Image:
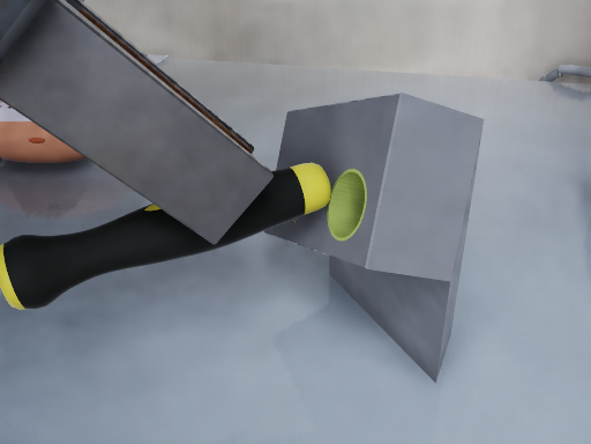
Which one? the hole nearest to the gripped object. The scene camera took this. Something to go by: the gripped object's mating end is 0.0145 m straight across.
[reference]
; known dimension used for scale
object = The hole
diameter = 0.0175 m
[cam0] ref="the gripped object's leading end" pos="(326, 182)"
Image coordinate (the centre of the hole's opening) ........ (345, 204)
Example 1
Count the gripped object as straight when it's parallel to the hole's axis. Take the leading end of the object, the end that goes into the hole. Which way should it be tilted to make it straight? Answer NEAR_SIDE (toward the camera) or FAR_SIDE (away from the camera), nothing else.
FAR_SIDE
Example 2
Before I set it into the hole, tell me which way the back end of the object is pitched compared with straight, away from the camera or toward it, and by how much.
Away from the camera by 6.3°
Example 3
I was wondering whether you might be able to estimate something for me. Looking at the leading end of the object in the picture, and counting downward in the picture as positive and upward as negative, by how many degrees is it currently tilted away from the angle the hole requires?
-27.3°
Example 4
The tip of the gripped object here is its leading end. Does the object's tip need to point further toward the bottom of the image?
Yes
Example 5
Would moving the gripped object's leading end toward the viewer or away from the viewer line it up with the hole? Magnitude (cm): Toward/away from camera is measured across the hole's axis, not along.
Toward, 1.0 cm
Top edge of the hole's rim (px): (353, 171)
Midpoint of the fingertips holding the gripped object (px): (225, 183)
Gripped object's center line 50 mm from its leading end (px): (147, 236)
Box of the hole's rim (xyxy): [328, 171, 364, 237]
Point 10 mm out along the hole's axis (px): (312, 197)
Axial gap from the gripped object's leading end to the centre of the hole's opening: 0.2 cm
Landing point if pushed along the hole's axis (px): (331, 183)
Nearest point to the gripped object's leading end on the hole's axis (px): (340, 203)
